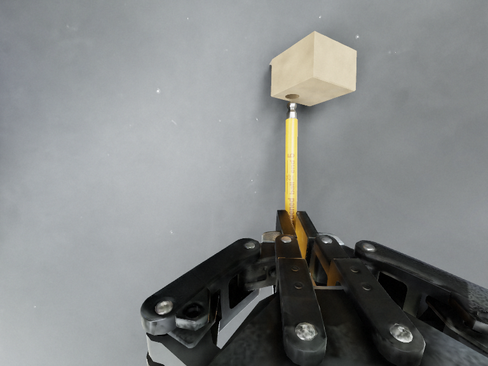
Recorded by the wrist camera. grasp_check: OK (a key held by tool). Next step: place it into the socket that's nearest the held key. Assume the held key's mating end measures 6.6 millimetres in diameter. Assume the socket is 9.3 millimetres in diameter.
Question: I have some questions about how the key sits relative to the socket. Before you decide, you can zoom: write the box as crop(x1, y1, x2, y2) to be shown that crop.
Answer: crop(260, 60, 360, 160)
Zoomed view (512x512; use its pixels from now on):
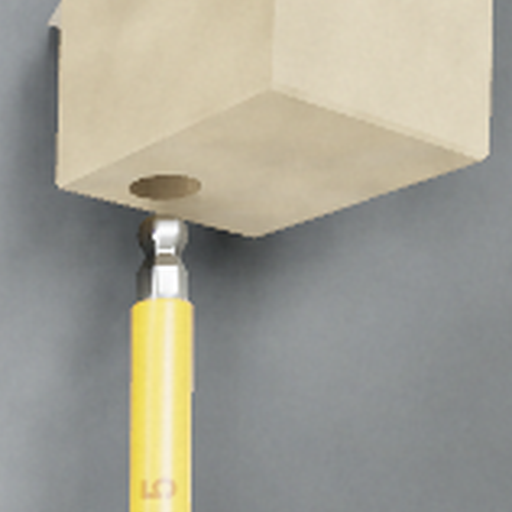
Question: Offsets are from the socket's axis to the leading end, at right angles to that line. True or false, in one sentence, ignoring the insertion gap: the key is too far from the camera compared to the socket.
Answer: True, it is too far from the camera.
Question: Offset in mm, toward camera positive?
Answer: -5 mm
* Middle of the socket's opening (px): [164, 187]
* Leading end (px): [162, 218]
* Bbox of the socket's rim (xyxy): [128, 174, 202, 199]
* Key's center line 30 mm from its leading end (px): [161, 446]
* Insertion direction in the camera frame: [0.03, -1.00, 0.01]
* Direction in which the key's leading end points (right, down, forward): [0.01, -1.00, 0.02]
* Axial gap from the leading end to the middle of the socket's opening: 2 mm
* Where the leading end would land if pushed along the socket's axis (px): [163, 200]
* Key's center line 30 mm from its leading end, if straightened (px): [156, 447]
